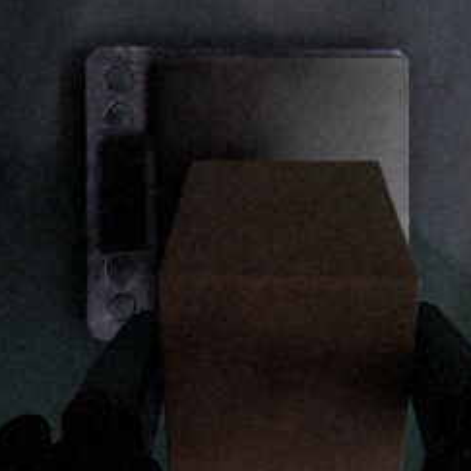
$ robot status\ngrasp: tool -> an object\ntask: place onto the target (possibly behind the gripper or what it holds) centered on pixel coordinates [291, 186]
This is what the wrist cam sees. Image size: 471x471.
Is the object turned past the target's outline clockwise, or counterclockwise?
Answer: counterclockwise
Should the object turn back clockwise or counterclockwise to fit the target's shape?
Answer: clockwise
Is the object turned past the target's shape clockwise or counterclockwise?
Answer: counterclockwise
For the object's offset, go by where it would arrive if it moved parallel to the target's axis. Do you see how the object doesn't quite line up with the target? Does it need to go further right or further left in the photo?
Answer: It needs to go further right.
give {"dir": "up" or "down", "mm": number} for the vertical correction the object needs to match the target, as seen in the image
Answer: {"dir": "up", "mm": 13.0}
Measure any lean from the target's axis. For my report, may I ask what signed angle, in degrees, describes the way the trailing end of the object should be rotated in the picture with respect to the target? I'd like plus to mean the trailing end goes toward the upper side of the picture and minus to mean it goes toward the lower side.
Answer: +18°
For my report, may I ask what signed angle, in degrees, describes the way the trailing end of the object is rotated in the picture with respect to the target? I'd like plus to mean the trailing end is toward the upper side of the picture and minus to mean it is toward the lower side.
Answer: -18°
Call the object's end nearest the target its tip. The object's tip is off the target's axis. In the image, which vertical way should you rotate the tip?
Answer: Down
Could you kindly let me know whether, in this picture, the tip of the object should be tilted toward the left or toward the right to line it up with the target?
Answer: The tip should be tilted toward the left.
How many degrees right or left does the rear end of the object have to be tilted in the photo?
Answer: 14° right.
